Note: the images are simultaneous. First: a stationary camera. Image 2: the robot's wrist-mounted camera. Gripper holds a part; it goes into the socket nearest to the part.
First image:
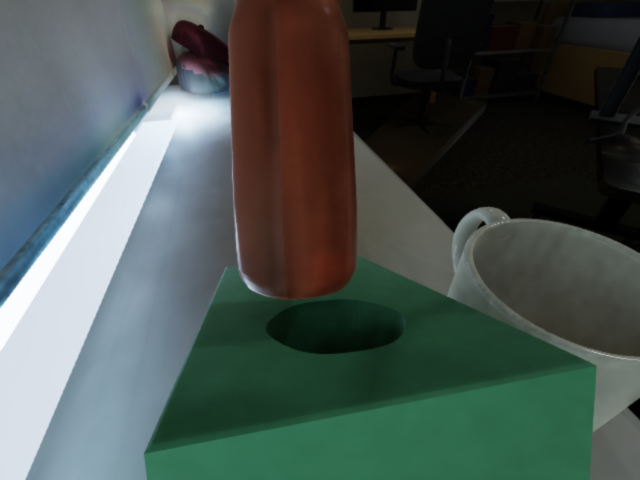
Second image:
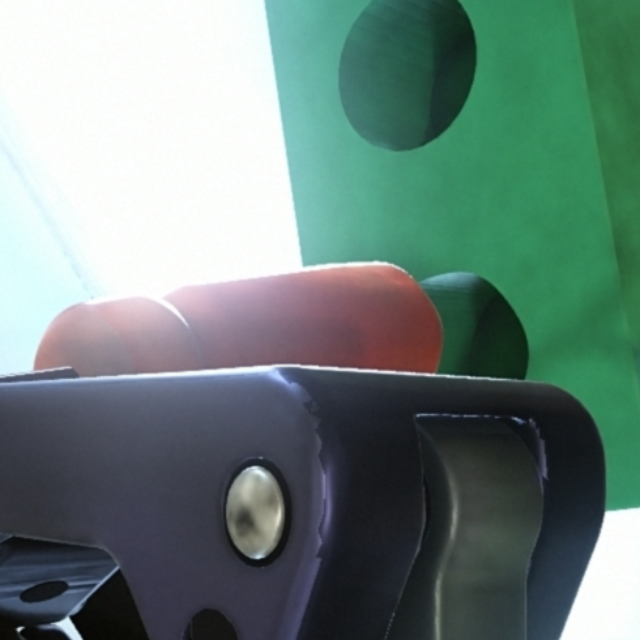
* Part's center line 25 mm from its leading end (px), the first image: (295, 192)
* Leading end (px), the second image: (386, 338)
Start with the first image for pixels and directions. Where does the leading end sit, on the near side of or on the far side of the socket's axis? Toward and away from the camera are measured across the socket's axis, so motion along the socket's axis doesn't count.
Far side
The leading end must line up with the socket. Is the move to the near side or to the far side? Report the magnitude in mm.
4.4 mm to the near side
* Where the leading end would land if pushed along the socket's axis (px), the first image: (301, 316)
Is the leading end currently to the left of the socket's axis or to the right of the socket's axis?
Left
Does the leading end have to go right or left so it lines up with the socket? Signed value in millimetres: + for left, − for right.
-9.6
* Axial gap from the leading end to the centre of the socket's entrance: 10.7 mm
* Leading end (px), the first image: (299, 280)
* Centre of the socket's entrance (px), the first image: (335, 320)
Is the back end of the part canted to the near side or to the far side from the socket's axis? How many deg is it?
5.6 deg to the near side
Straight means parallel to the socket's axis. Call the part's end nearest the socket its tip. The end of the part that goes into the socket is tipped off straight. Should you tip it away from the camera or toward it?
toward
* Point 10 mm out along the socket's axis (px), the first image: (334, 285)
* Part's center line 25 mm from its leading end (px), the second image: (314, 349)
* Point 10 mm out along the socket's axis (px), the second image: (425, 359)
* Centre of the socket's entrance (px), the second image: (450, 359)
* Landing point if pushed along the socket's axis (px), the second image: (414, 339)
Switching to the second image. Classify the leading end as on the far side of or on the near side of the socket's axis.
Far side
